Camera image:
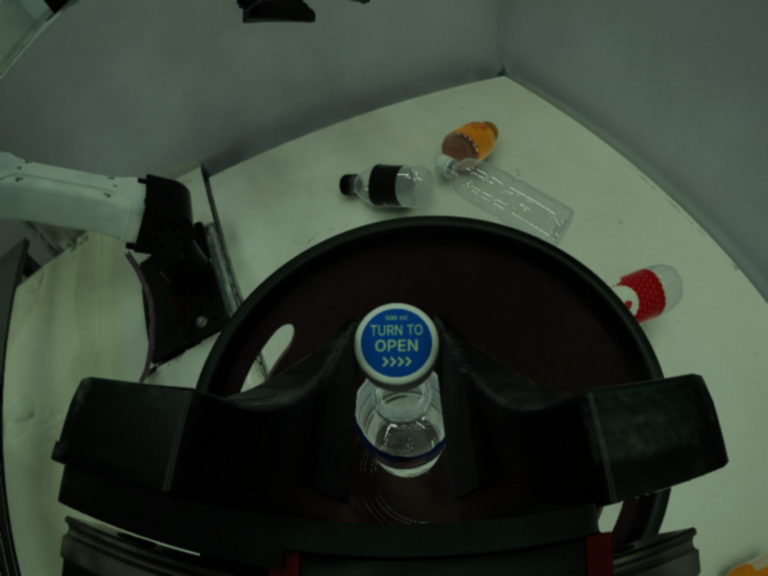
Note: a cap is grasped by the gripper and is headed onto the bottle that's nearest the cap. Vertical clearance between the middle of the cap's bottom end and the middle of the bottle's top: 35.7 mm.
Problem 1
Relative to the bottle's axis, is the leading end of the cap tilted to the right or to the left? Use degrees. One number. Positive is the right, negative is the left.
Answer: 0
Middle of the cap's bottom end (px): (397, 351)
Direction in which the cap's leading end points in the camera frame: [0.06, 0.39, 0.92]

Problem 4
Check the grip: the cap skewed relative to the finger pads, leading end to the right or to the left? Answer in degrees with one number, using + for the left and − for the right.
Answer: 0
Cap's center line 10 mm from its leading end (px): (396, 345)
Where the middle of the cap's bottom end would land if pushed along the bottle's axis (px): (401, 381)
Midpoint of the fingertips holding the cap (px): (396, 313)

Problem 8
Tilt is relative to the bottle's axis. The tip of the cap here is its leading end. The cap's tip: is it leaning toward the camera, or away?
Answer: away

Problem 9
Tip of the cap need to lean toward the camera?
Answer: Yes

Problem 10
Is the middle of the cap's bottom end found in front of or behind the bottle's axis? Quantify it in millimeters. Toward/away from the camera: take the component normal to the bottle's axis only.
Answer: Behind, 2 mm

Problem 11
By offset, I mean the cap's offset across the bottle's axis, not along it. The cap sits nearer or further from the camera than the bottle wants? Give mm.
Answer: Further, 2 mm.
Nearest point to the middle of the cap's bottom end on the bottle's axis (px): (397, 357)
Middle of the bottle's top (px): (400, 385)
